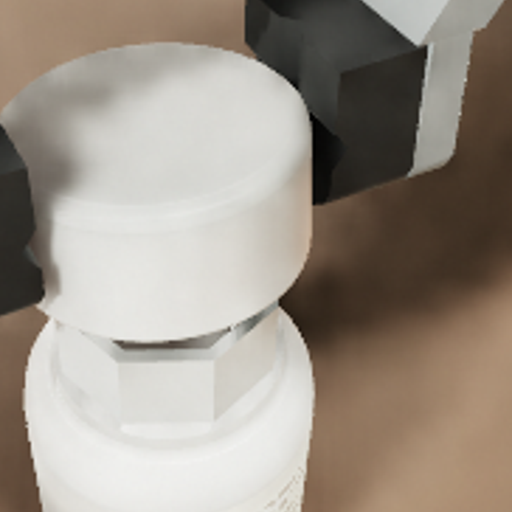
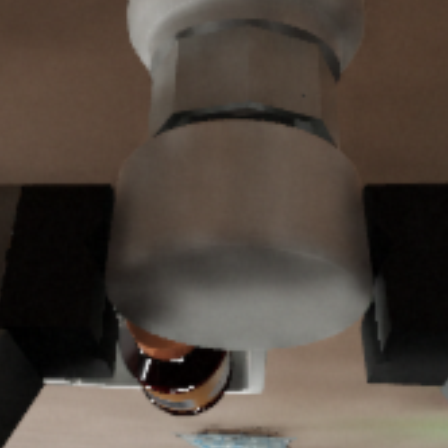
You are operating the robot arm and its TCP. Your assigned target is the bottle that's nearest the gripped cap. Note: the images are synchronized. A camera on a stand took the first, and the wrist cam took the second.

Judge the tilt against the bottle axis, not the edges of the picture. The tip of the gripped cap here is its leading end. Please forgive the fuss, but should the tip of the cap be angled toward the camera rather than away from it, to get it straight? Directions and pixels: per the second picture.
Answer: Yes
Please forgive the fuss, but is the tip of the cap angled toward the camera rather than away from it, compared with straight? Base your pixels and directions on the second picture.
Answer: No
